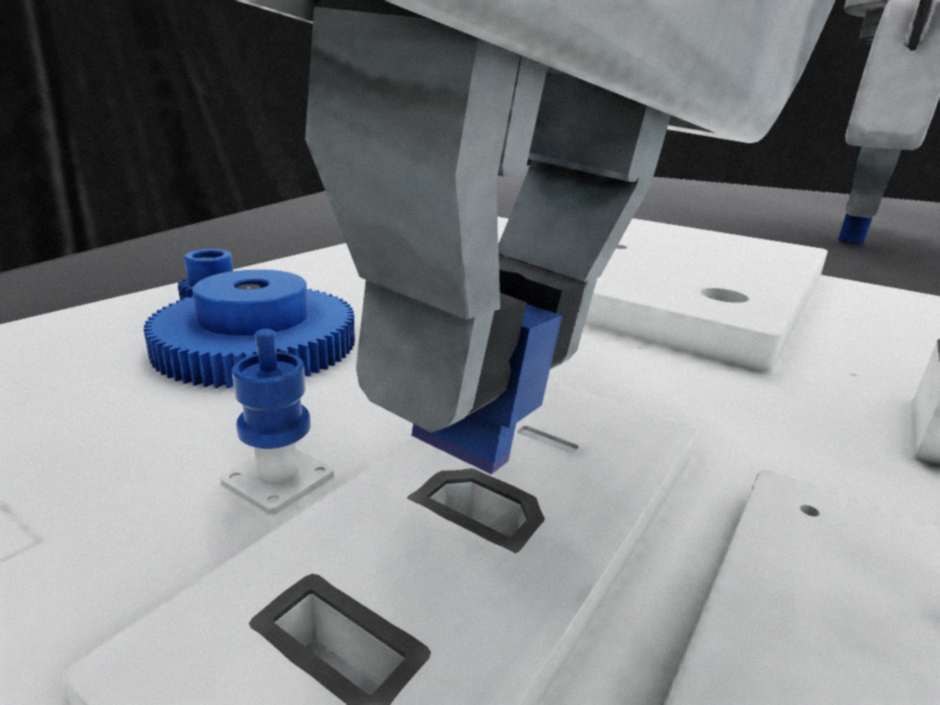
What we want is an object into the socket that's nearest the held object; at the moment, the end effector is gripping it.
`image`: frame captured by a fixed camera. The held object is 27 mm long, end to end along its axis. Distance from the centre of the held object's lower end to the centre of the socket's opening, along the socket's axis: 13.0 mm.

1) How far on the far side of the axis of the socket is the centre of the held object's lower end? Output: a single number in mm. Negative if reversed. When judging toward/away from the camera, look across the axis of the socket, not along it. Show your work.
Lower end at (462, 446), socket at (481, 502)
Gap along the axis ≈ 13.0 mm
Pushed straight in, it lands at (459, 505)
Its miss has a component of 4.5 px to the near side
Scale that way ≈ 3.47 px/mm
Offset = 4.5 / 3.47 = 1.3 mm
=> -1.3

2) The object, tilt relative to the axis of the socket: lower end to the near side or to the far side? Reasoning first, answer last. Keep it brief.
If it were straight, the object would be seen about 56° from end-on
It's seen about 60° from end-on
Its top leans 60 - 56 = 4° to the far side, so its lower end points to the near side
=> Near side

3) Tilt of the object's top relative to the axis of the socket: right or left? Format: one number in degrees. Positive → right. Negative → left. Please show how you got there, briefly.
Lower end at (462, 446)
10 mm back along its center line: (471, 395)
If it were straight, that would be at (464, 396)
The difference has a component of 6.6 px right
At about 5.88 px/mm, that's 6.6 / 5.88 = 1.1 mm
Its top leans asin(1.1 / 10) = 6° that way, so its lower end points left
=> 6

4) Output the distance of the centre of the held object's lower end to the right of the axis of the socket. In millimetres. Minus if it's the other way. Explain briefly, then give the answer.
Lower end at (462, 446), socket at (481, 502)
Gap along the axis ≈ 13.0 mm
Pushed straight in, it lands at (459, 505)
Its miss has a component of 22.0 px left
Scale that way ≈ 5.35 px/mm
Offset = 22.0 / 5.35 = 4.1 mm
=> -4.1
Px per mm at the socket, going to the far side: 3.4
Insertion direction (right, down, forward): [-0.05, 0.91, 0.41]
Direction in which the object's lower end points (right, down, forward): [-0.16, 0.92, 0.35]
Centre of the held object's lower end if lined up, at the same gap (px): (485, 443)
